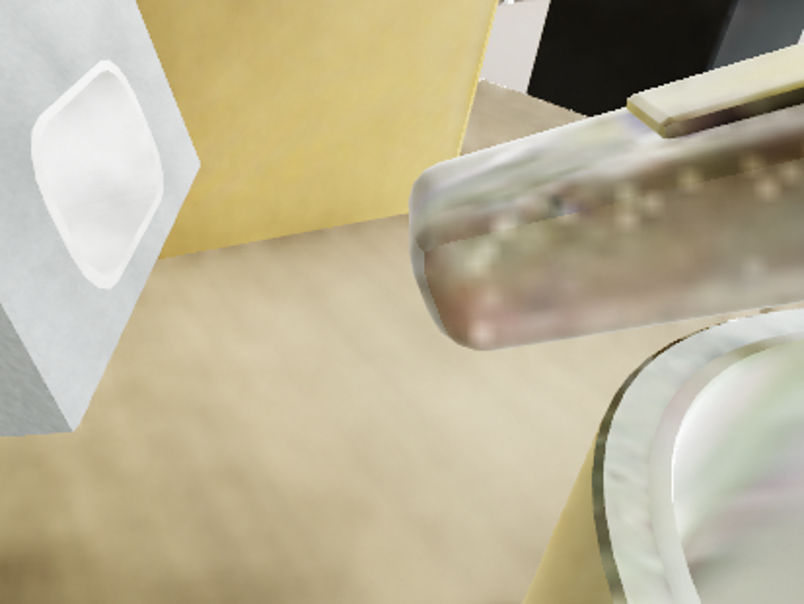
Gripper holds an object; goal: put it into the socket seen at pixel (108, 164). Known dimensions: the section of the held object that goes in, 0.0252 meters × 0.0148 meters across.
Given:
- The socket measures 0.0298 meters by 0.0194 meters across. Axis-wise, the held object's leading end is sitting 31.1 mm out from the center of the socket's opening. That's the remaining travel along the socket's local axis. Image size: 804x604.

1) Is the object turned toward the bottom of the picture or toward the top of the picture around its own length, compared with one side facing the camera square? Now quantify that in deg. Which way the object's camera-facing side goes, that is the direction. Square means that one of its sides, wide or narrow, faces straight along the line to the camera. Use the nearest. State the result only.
24.2 deg down

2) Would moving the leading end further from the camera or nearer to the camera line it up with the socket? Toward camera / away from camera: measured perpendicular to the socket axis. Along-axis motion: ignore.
Nearer

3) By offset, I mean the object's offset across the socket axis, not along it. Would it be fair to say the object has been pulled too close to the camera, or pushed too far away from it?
pushed

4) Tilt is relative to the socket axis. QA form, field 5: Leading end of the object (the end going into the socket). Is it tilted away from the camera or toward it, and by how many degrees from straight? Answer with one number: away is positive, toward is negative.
2.5°

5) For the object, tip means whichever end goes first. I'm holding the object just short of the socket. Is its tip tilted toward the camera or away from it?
Away from the camera.

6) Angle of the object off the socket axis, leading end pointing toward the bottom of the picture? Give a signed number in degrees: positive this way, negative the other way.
4.1

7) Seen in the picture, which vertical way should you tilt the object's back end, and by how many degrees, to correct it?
Down, 4.1°

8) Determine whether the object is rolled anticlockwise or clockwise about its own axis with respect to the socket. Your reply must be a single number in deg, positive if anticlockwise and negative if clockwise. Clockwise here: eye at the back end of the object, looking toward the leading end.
-7.8

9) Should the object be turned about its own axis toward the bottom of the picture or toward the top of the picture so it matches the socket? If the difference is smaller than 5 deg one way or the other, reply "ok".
Down

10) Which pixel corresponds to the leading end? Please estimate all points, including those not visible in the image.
(418, 258)

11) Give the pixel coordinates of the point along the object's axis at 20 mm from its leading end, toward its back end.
(639, 207)

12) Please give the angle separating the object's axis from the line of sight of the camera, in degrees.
83.6

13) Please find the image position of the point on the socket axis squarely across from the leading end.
(369, 88)
